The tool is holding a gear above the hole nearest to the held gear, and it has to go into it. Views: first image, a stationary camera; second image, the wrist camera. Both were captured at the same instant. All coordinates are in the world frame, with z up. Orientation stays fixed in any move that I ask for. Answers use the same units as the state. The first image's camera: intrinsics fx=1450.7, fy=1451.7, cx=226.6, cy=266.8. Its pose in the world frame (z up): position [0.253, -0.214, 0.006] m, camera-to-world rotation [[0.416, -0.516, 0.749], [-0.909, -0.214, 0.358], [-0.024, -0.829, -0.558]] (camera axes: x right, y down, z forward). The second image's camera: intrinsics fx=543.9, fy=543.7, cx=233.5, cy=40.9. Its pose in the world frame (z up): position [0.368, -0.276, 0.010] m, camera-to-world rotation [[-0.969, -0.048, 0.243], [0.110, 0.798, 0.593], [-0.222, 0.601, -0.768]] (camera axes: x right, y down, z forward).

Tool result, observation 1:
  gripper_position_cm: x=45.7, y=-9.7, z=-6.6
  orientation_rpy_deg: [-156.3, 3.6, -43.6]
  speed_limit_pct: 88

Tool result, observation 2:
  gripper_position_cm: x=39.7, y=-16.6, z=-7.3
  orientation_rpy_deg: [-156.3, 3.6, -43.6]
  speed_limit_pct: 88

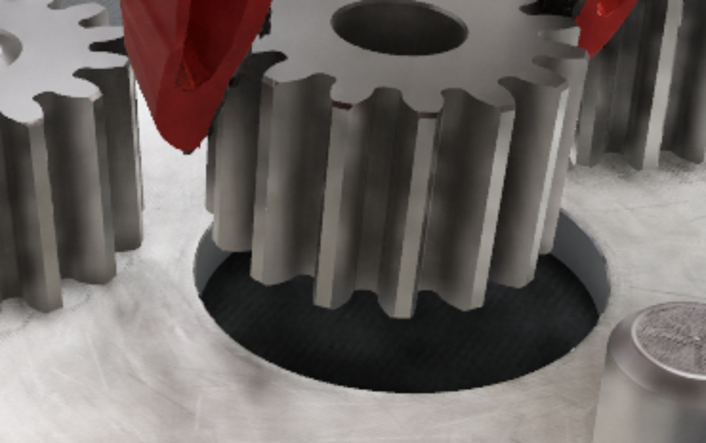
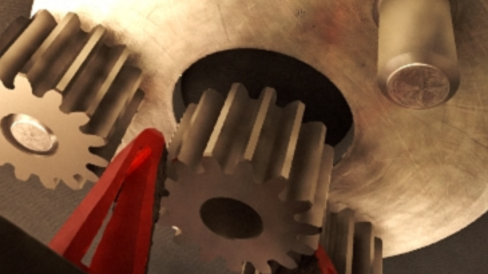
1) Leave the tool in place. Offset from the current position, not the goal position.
x=0.0, y=0.0, z=0.0

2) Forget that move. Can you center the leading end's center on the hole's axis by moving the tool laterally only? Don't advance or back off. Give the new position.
x=39.6, y=-16.9, z=-7.3

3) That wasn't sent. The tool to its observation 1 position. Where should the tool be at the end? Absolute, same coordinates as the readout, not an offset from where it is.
x=45.7, y=-9.7, z=-6.6
